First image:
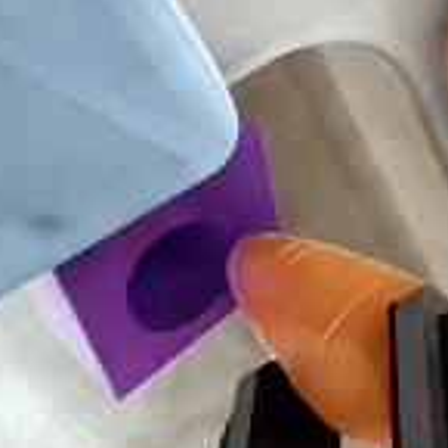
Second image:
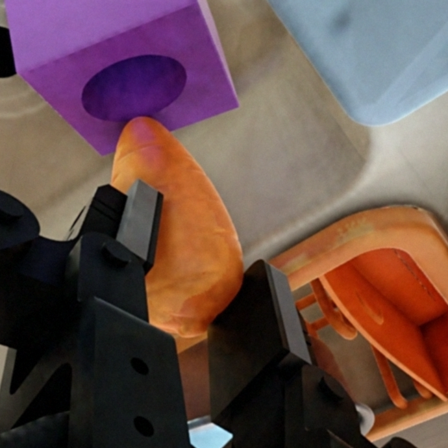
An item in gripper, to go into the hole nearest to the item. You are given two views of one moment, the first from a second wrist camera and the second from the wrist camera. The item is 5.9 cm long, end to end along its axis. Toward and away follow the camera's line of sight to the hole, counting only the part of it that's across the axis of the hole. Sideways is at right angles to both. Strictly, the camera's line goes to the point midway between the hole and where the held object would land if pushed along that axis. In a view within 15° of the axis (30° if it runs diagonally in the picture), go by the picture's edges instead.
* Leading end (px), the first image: [237, 250]
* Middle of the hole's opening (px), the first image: [183, 276]
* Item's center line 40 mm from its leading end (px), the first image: [373, 350]
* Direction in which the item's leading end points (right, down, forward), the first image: [-0.70, -0.41, 0.59]
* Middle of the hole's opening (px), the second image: [134, 90]
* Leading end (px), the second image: [140, 120]
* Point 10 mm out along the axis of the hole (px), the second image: [143, 126]
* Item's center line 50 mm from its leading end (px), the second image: [187, 298]
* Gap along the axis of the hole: 0 mm
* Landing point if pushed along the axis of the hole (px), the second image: [140, 119]
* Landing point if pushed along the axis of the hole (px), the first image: [236, 250]

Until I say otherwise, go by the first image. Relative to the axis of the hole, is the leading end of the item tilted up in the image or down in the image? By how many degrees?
0°

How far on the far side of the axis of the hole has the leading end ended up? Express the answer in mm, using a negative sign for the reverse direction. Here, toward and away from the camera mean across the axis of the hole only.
9

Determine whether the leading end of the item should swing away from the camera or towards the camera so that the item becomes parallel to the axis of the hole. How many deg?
Towards, 1°

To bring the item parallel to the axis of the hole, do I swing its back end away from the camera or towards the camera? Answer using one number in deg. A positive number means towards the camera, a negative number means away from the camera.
-1
